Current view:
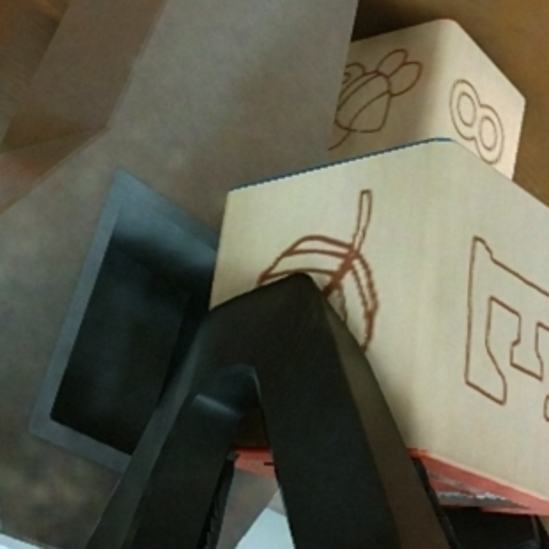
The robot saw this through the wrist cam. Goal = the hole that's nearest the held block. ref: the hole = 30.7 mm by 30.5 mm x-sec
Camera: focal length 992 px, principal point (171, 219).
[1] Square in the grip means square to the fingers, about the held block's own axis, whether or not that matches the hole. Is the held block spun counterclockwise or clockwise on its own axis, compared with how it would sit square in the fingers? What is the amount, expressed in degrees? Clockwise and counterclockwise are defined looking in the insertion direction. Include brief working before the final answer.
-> Across its leading end, its midline runs from (273, 479) to (304, 233)
Square in the fingers, that would run from (252, 468) to (322, 246)
So it's rolled about 14° counterclockwise
Final answer: 14° counterclockwise
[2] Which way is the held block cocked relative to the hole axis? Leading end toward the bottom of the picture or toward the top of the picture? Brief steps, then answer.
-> Leading end at (289, 350)
20 mm back along its center line: (436, 339)
If it were straight, that would be at (437, 351)
The difference has a component of 11.7 px toward the top of the picture
At about 9.79 px/mm, that's 11.7 / 9.79 = 1.2 mm
Its tail end leans asin(1.2 / 20) = 3° that way, so its leading end points toward the bottom of the picture
Final answer: down
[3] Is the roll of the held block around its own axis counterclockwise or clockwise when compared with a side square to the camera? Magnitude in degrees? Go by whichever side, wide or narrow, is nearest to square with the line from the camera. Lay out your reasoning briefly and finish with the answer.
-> Across its leading end, its midline runs from (273, 479) to (304, 233)
Square to the camera, that would run from (301, 480) to (278, 226)
So it's rolled about 19° clockwise
Final answer: 19° clockwise
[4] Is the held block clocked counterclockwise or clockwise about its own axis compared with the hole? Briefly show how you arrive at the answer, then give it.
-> Across its leading end, its midline runs from (273, 479) to (304, 233)
Matched to the hole, that would run from (263, 475) to (313, 239)
So it's rolled about 6° counterclockwise
Final answer: counterclockwise
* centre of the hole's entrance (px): (173, 347)
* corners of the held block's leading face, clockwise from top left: (221, 189), (376, 272), (354, 503), (179, 450)
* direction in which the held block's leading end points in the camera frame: [-0.67, 0.16, 0.73]
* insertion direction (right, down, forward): [-0.67, 0.10, 0.73]
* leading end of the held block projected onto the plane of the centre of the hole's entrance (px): (174, 350)
